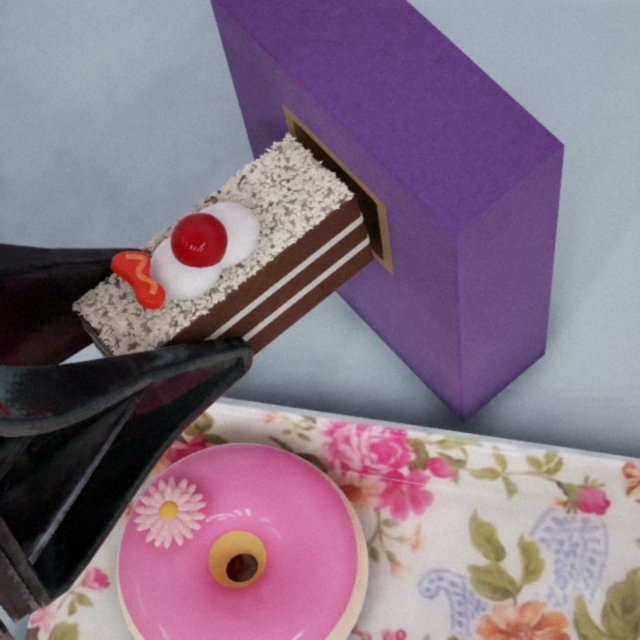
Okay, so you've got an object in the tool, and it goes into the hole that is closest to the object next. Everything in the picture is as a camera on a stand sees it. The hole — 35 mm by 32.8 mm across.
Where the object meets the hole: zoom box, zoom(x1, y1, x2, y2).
zoom(40, 50, 410, 420)
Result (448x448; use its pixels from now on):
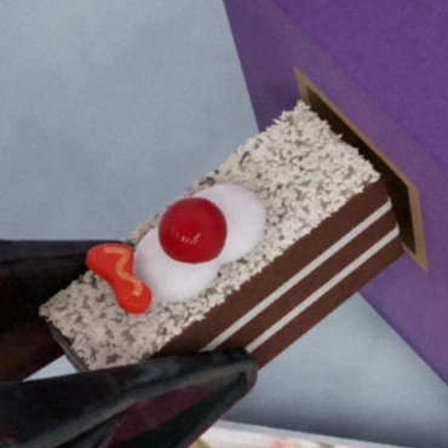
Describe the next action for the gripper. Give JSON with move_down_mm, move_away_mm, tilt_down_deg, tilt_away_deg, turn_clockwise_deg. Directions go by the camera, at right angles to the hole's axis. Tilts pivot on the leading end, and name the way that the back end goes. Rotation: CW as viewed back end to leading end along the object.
{"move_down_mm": 0.4, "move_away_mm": -0.3, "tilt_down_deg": 1, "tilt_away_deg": 1, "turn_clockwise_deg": 10}
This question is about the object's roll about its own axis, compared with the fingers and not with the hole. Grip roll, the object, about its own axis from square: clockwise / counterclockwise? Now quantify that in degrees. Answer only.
6 degrees counterclockwise
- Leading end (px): (356, 174)
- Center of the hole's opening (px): (362, 171)
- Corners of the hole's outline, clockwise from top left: (305, 82), (407, 184), (417, 257), (322, 161)
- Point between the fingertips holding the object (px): (189, 290)
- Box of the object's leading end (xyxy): [301, 94, 409, 252]
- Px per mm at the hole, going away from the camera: 1.1
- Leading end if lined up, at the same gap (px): (357, 175)
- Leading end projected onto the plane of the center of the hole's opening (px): (361, 170)
